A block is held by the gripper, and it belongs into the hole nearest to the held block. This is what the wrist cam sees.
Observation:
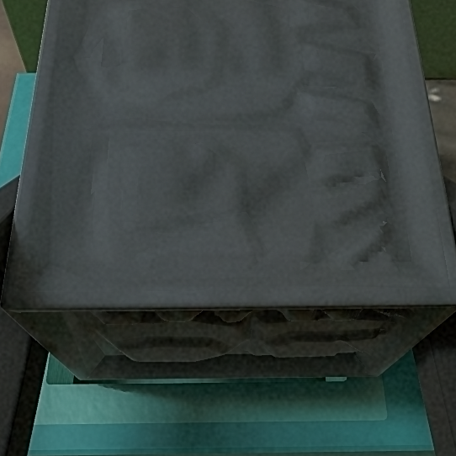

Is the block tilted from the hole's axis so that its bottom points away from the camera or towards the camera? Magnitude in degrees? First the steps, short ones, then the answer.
Bottom at [227, 230]
50 mm back along its center line: [230, 111]
If it were straight, that would be at [232, 82]
The difference has a component of 28.7 px towards the camera
At about 5.87 px/mm, that's 28.7 / 5.87 = 4.9 mm
Its rear end leans asin(4.9 / 50) = 6° that way, so its bottom points away from the camera
Final answer: Away, 6°
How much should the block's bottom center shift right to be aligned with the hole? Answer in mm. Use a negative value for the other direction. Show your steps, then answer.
Bottom at [227, 230], hole at [198, 239]
Gap along the axis ≈ 5.3 mm
Pushed straight in, it lands at [227, 241]
Its miss has a component of 28.4 px right
Scale that way ≈ 4.92 px/mm
Offset = 28.4 / 4.92 = 5.8 mm
Final answer: -5.8
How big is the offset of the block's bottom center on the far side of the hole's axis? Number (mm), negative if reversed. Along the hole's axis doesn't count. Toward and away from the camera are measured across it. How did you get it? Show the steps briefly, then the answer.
Bottom at [227, 230], hole at [198, 239]
Gap along the axis ≈ 5.3 mm
Pushed straight in, it lands at [227, 241]
Its miss has a component of 2.2 px towards the camera
Scale that way ≈ 4.67 px/mm
Offset = 2.2 / 4.67 = 0.5 mm
Final answer: -0.5
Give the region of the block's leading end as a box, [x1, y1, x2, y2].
[77, 109, 380, 380]
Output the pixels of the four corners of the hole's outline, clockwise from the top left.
[80, 126], [319, 126], [347, 381], [45, 384]
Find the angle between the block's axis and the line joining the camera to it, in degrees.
19°
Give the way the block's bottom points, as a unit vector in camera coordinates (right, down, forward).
[-0.01, 0.54, 0.84]
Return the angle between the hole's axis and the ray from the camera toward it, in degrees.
24°
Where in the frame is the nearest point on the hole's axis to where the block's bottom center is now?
[198, 228]
